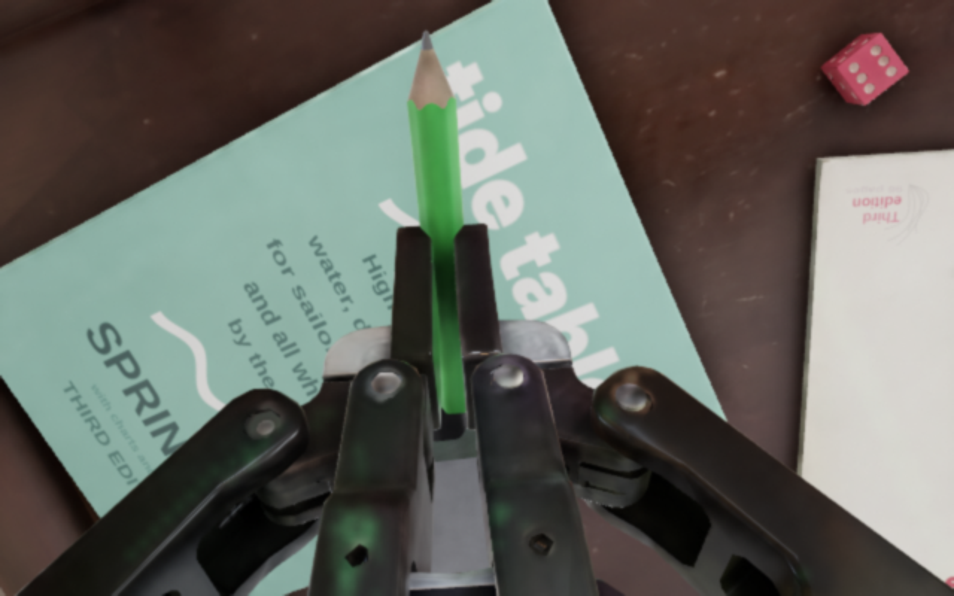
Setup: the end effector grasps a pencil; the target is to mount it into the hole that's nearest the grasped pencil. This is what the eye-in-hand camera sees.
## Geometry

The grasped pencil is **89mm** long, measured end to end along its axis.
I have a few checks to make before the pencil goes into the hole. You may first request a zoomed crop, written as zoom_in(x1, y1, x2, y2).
zoom_in(390, 290, 570, 470)
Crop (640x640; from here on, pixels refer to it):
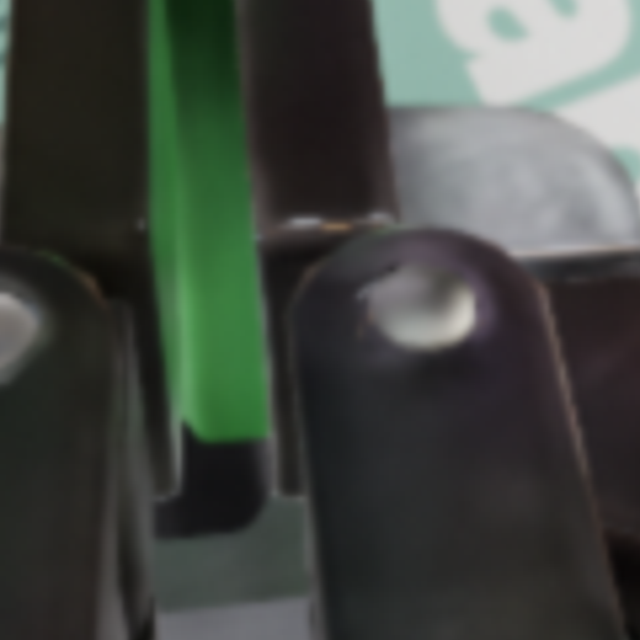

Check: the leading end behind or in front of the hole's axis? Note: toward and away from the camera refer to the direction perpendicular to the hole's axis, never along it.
behind

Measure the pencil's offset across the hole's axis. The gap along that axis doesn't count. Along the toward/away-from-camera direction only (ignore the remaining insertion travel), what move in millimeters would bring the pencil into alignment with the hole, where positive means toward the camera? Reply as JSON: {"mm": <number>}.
{"mm": 1.7}

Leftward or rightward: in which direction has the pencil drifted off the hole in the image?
Rightward

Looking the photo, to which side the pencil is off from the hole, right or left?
Right

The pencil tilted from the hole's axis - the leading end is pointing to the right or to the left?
left

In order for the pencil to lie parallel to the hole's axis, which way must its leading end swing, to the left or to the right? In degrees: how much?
right, 5 deg

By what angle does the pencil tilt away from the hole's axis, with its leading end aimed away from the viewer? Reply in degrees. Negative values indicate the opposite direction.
0

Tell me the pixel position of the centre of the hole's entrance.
x=199, y=472

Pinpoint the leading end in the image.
x=235, y=400

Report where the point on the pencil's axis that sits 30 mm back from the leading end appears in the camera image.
x=207, y=53

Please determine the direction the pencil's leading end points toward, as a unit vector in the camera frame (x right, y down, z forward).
[0.04, 0.80, 0.60]

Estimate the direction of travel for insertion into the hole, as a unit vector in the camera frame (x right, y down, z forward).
[0.12, 0.78, 0.61]

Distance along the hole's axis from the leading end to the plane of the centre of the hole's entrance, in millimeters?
4.4 mm

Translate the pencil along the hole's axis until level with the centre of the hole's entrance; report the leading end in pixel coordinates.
x=244, y=443
